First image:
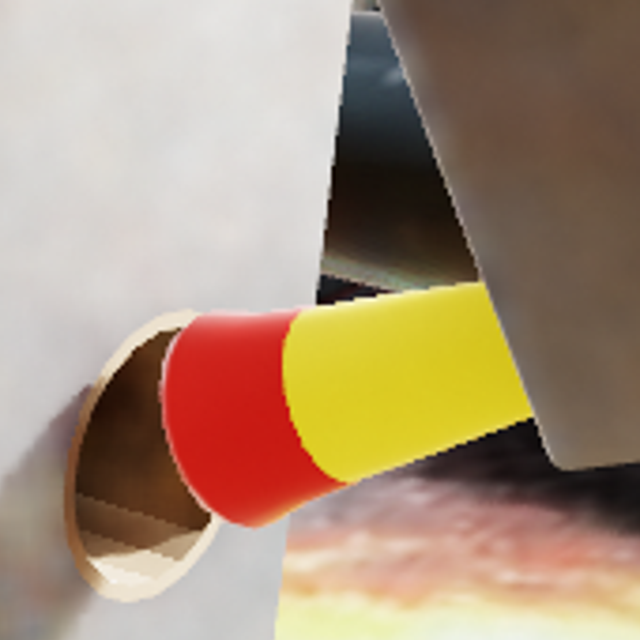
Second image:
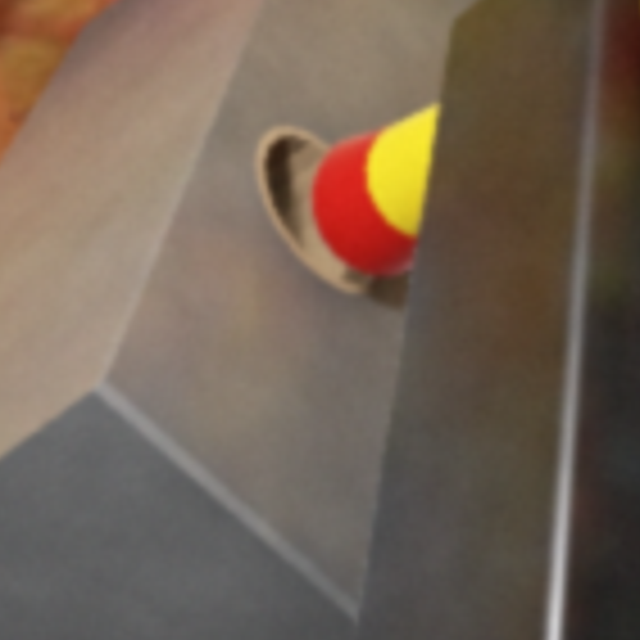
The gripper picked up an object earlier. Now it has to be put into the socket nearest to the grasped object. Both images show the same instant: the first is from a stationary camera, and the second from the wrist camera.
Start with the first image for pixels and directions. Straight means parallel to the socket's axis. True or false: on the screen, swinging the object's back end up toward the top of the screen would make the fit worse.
True
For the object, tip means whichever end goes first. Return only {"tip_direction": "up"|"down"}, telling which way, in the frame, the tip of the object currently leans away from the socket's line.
{"tip_direction": "down"}
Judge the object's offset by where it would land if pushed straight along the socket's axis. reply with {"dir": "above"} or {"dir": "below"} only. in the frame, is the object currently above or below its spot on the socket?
{"dir": "above"}
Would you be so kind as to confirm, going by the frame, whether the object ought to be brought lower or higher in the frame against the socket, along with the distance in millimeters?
Lower, 2.6 mm
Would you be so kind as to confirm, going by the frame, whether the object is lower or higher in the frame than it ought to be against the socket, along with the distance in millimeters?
Higher, 2.6 mm
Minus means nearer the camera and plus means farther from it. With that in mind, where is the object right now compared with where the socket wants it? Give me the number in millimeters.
-2.3 mm
